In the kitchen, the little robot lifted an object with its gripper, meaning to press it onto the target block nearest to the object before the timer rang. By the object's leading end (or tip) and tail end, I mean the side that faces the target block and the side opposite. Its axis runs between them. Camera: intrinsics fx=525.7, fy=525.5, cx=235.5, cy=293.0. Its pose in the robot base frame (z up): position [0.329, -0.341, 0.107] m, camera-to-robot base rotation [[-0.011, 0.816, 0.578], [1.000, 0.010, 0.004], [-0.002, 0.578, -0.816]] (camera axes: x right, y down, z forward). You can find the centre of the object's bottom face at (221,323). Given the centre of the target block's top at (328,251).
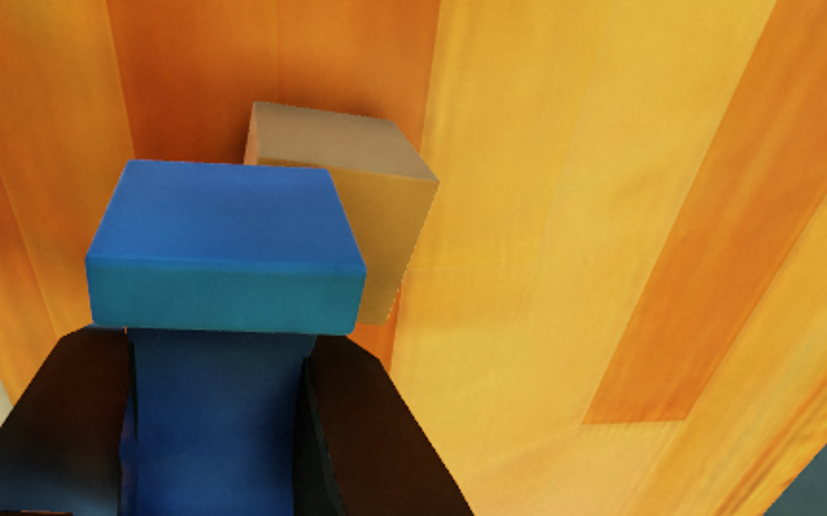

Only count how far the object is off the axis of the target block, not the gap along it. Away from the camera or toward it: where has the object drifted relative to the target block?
Away from it

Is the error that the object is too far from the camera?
Yes

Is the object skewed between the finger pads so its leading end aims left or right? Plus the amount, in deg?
0 degrees

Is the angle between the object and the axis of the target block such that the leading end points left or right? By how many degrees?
Left, 1 degree

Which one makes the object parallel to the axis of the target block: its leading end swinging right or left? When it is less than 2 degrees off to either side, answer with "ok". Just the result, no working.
ok

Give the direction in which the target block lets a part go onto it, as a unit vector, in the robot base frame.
[0.00, 0.00, -1.00]

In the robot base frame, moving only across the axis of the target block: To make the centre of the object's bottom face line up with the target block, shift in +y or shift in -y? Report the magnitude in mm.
+y, 18 mm

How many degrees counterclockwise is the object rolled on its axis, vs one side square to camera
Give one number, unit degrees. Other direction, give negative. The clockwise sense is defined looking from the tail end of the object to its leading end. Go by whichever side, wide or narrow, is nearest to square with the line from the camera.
-1

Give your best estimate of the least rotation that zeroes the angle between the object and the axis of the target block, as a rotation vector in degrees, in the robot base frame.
[1, 1, 0]

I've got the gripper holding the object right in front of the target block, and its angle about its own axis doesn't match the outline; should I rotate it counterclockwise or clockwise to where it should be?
Rotate it 5° clockwise.

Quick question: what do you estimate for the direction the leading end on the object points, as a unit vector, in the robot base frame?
[0.02, -0.01, -1.00]

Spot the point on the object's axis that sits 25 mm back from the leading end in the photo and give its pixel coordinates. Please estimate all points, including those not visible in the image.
(218,433)

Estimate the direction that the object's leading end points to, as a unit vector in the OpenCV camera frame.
[-0.01, -0.57, 0.83]

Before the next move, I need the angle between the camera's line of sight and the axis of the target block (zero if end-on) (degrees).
32 degrees

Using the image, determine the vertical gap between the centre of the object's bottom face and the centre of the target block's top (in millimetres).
3 mm

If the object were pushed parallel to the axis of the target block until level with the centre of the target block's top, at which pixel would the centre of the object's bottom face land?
(221,314)
